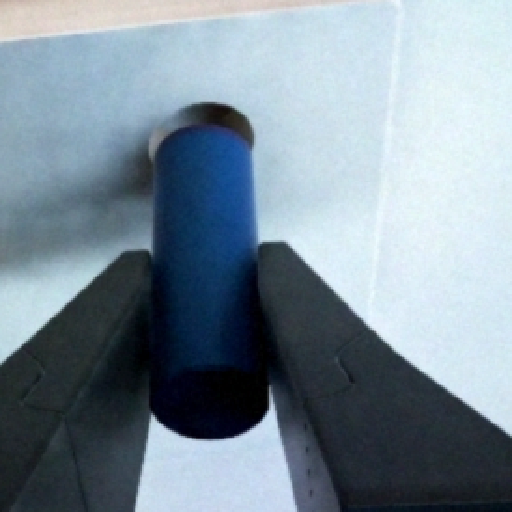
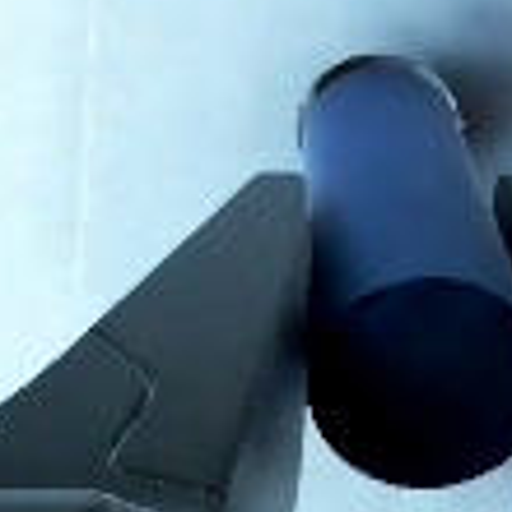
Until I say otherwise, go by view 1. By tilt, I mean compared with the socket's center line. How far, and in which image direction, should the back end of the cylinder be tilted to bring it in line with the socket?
8° to the right
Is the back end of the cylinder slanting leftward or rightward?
It slants leftward.
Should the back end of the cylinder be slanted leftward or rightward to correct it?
It should be slanted rightward.
